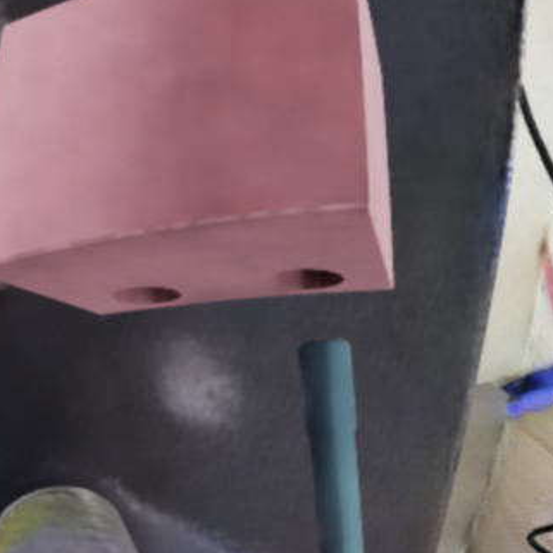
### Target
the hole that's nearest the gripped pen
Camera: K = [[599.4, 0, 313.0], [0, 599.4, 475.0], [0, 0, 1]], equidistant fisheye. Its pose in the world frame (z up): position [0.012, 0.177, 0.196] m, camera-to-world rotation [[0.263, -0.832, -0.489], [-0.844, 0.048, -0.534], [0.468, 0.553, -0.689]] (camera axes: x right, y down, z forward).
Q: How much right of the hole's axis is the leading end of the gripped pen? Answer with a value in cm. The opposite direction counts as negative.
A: 0.35

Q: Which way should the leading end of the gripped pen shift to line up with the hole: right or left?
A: Left

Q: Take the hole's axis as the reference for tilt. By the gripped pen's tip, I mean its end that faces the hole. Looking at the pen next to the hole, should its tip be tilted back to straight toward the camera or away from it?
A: Its tip should be tilted back away from the camera.

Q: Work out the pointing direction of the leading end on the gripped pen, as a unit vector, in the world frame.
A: [0.89, 0.14, -0.43]

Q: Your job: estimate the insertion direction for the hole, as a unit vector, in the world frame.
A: [0.86, 0.00, -0.52]

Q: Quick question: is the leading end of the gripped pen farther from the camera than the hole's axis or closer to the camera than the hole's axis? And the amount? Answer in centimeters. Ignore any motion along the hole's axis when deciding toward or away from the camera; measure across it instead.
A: 0.90 cm farther

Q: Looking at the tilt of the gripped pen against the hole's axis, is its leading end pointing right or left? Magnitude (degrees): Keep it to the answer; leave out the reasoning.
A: 4° left

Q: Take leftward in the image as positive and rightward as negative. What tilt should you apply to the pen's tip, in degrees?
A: -4°
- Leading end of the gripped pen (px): [323, 339]
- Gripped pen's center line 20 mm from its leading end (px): [331, 432]
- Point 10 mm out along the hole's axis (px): [305, 328]
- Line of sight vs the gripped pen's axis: 90°
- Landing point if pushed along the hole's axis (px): [322, 290]
